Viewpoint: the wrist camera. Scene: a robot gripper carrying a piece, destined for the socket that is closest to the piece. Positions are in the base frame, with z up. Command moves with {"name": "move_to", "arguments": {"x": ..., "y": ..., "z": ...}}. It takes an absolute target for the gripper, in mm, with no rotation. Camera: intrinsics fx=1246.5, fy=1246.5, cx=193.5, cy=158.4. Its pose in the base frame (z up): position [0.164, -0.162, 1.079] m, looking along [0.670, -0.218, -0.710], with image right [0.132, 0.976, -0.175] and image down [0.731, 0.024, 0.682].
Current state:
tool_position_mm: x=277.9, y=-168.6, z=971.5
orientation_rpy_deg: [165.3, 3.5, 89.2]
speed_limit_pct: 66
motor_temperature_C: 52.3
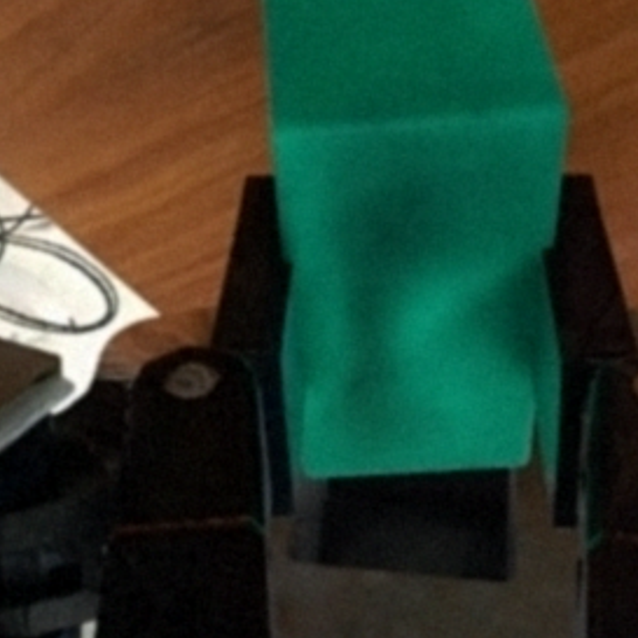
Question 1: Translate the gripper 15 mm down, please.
{"name": "move_to", "arguments": {"x": 277.9, "y": -168.6, "z": 956.5}}
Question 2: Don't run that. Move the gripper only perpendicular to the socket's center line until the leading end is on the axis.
{"name": "move_to", "arguments": {"x": 277.9, "y": -168.7, "z": 971.3}}
